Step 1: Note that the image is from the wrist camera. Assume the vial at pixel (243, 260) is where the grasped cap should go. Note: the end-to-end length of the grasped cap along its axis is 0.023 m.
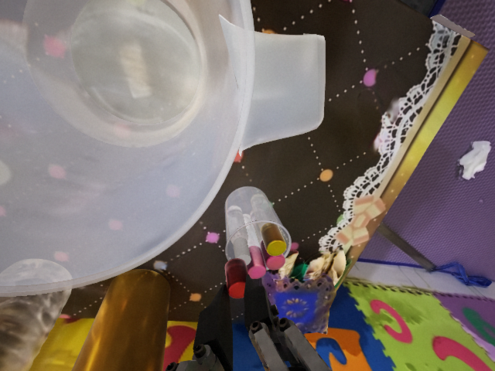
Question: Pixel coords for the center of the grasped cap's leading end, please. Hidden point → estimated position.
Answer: (235, 266)

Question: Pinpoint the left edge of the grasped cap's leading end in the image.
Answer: (224, 268)

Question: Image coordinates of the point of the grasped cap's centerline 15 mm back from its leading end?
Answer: (238, 281)

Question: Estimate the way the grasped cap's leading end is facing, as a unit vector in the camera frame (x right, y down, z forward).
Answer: [-0.17, -0.46, 0.87]

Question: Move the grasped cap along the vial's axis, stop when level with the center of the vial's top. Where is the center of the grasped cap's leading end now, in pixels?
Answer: (234, 260)

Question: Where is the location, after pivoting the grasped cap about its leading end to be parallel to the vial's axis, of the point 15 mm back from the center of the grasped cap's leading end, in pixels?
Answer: (237, 281)

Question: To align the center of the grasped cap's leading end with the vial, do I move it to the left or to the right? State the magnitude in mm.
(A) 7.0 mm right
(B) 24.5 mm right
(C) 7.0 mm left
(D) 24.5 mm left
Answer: A

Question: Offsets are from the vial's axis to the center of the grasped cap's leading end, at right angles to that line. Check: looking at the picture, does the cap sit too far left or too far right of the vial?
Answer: Too far left

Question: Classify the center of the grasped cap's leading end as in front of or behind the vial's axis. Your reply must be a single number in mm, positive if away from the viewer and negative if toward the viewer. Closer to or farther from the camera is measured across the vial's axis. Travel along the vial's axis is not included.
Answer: -2.3
